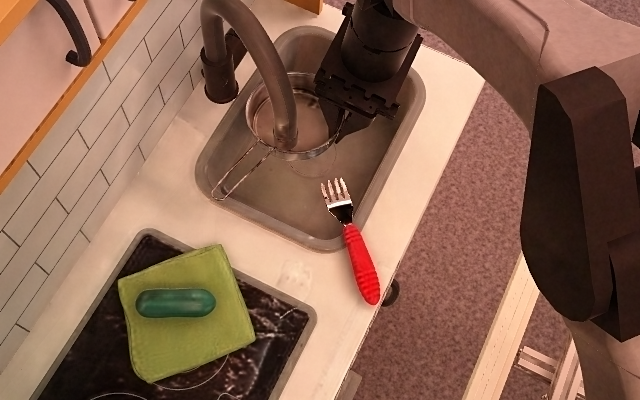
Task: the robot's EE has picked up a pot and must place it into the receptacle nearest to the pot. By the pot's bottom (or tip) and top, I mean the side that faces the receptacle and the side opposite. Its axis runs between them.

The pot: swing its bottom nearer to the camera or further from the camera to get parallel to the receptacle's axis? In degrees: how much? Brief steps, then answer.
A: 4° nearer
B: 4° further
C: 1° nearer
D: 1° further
Bottom at (295, 124)
10 mm back along its center line: (295, 119)
If it were straight, that would be at (295, 120)
The difference has a component of 0.6 px further from the camera
At about 0.84 px/mm, that's 0.6 / 0.84 = 0.7 mm
Its top leans asin(0.7 / 10) = 4° that way, so its bottom points nearer to the camera
So: B
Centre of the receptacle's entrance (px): (314, 128)
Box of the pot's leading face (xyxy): [252, 90, 337, 161]
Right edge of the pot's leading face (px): (338, 126)
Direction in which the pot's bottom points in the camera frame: [-0.04, 0.47, 0.88]
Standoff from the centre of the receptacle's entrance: 4.9 mm
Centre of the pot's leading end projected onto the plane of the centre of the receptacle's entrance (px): (295, 127)
